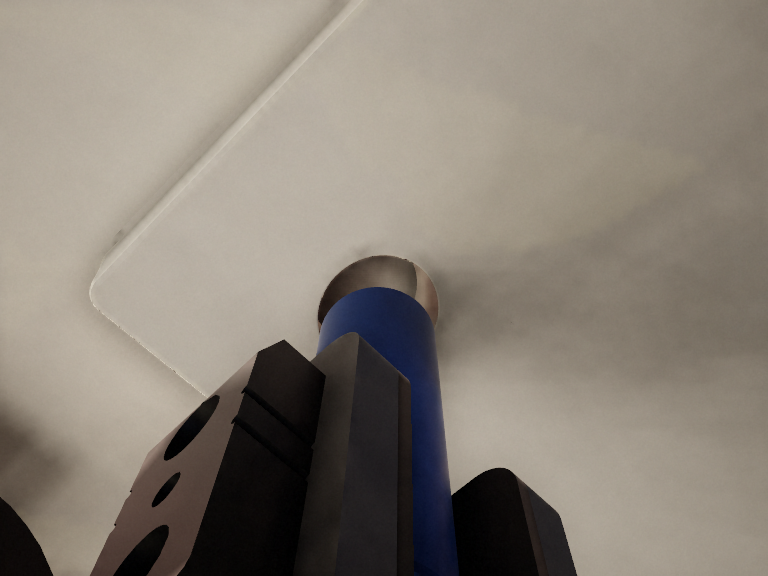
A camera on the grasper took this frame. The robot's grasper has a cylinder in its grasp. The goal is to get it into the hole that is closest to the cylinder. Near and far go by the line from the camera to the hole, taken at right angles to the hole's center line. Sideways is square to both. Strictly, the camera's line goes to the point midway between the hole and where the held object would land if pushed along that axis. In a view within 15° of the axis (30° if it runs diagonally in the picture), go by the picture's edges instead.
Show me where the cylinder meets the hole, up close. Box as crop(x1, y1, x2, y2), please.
crop(250, 250, 470, 470)
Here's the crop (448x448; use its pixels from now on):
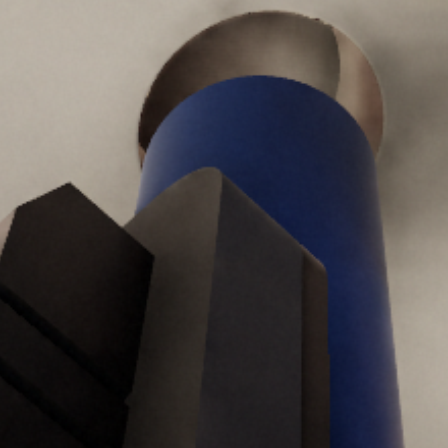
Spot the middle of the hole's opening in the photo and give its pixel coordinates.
[262, 131]
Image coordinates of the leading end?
[259, 181]
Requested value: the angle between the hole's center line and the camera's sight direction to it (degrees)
20°
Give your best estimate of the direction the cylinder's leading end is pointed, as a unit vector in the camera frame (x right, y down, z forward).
[0.00, -0.43, 0.90]
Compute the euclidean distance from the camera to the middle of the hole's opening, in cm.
11.8 cm
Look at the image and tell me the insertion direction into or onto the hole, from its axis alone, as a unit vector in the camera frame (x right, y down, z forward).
[-0.15, -0.27, 0.95]
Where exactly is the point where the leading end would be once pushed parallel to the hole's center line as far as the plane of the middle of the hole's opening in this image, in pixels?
[249, 158]
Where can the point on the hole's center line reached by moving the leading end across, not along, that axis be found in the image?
[272, 153]
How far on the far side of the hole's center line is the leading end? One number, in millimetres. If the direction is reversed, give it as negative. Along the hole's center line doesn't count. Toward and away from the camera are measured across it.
1.4
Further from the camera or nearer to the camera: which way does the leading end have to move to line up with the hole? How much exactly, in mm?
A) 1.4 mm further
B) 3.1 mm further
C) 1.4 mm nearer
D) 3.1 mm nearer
C
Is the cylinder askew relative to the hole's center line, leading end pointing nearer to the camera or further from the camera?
Nearer
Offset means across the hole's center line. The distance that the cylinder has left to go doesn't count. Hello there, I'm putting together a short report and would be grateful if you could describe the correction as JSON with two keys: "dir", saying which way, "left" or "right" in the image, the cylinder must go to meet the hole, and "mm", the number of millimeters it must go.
{"dir": "right", "mm": 1.5}
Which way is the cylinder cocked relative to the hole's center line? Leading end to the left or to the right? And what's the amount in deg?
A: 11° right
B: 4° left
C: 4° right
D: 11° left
A
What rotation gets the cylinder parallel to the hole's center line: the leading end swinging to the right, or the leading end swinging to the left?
Left
